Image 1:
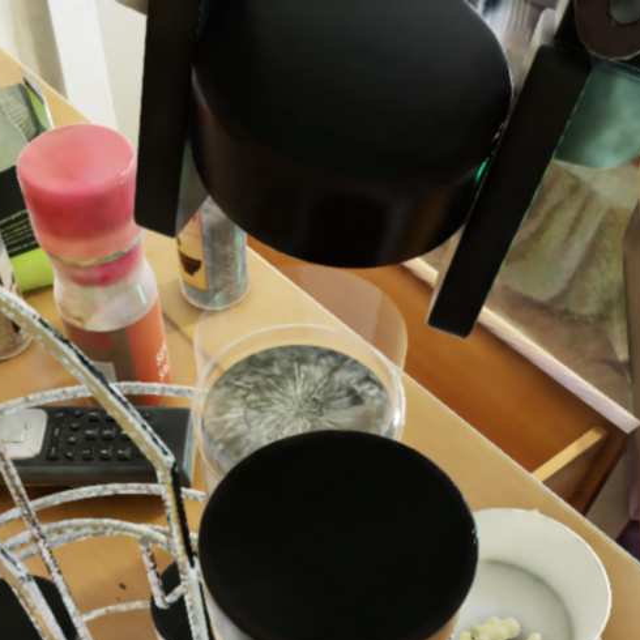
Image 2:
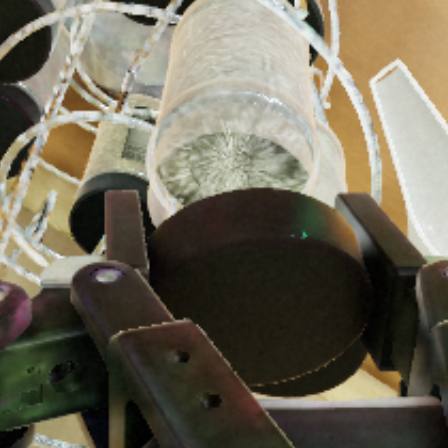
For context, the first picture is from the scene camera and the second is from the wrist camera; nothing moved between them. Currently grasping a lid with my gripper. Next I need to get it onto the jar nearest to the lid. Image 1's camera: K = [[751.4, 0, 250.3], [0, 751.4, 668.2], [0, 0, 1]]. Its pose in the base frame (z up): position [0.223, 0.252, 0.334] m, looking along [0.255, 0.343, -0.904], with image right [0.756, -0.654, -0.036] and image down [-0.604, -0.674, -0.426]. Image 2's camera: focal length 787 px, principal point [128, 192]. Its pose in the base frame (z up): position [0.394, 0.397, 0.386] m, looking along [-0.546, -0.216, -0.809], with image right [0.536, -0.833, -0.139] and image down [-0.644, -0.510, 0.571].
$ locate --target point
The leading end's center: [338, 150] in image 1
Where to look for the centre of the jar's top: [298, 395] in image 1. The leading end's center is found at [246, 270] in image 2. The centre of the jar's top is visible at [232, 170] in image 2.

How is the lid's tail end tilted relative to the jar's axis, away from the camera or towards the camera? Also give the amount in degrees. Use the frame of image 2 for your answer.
Away, 6.9°

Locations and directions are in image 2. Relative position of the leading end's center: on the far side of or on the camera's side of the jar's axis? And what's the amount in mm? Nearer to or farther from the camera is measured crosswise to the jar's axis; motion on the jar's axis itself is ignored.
Camera's side, 5.6 mm

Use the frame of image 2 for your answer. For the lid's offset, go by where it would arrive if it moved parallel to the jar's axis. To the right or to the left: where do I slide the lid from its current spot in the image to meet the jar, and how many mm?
To the left, 4.0 mm

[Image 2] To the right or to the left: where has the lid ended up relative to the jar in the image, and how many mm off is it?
To the right, 4.0 mm

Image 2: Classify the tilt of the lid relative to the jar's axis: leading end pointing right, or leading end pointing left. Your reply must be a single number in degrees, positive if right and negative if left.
-9.2

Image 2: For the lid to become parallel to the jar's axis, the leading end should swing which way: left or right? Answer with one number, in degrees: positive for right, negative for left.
9.2
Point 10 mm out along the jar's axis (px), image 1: [299, 356]
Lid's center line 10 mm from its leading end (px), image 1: [352, 83]
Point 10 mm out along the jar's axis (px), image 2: [231, 193]
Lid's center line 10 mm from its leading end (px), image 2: [253, 308]
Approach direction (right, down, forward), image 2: [0.14, -0.57, 0.81]
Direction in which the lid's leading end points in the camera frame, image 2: [-0.03, -0.66, 0.75]
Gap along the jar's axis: 44.8 mm
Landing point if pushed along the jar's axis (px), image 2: [249, 152]
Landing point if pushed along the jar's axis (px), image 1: [323, 378]

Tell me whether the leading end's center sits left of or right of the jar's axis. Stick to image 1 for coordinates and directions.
Right

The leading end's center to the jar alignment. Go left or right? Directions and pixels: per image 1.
Left
